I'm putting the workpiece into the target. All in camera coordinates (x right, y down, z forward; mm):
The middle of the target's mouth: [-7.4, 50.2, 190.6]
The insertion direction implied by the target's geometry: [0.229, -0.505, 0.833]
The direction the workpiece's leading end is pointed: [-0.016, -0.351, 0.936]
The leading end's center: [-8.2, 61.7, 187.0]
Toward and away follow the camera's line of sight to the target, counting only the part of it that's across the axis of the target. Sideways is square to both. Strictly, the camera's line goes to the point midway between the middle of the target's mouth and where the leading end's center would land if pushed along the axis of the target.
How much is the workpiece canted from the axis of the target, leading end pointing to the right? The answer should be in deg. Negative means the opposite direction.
-11
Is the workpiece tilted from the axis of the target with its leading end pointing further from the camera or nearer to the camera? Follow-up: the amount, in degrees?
further, 14°
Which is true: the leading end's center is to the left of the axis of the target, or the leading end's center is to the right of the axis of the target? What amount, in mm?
right, 3.2 mm
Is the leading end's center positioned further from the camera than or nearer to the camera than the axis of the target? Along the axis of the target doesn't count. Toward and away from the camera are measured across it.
further
